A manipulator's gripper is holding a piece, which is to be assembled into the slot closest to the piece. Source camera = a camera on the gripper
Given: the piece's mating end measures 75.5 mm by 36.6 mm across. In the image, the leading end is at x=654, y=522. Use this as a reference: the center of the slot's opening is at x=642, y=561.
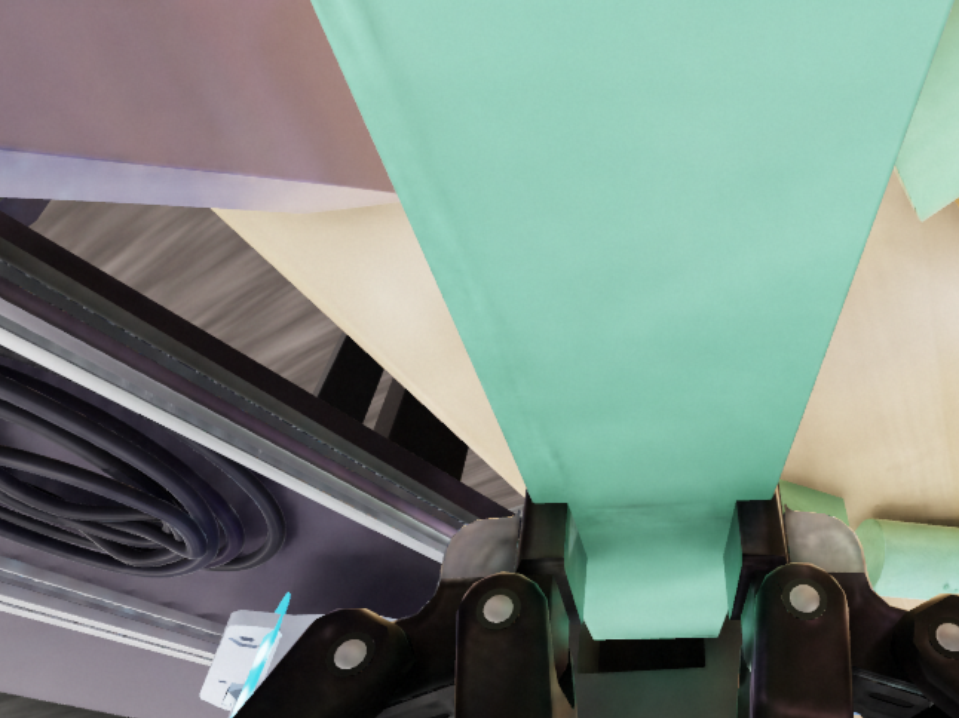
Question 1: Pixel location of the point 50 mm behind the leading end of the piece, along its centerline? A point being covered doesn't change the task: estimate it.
x=651, y=429

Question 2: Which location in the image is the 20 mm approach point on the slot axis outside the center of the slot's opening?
x=632, y=523

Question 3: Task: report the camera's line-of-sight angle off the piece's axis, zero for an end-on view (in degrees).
25.8°

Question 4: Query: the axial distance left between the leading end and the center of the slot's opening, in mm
10 mm

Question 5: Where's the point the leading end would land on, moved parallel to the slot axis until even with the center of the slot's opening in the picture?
x=658, y=542

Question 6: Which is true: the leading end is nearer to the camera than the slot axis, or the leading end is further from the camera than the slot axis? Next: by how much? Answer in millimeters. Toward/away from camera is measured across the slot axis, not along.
Further, 6 mm

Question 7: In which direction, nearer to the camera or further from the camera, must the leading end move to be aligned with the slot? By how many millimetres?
Nearer, 6 mm

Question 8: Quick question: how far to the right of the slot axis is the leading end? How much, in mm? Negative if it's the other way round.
7

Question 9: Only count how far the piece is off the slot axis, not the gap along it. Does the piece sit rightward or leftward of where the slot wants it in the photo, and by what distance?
Rightward, 7 mm

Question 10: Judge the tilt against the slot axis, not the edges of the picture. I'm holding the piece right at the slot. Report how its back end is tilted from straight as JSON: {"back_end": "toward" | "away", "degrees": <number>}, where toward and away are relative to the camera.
{"back_end": "toward", "degrees": 13.2}

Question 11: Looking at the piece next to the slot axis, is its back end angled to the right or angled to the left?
Right

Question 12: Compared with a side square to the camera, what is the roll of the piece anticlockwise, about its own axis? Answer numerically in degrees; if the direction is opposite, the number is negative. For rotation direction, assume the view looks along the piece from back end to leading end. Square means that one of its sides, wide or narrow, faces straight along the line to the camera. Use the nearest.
-1.2

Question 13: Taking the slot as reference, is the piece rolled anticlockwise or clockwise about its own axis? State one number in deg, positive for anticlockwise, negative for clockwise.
-0.2
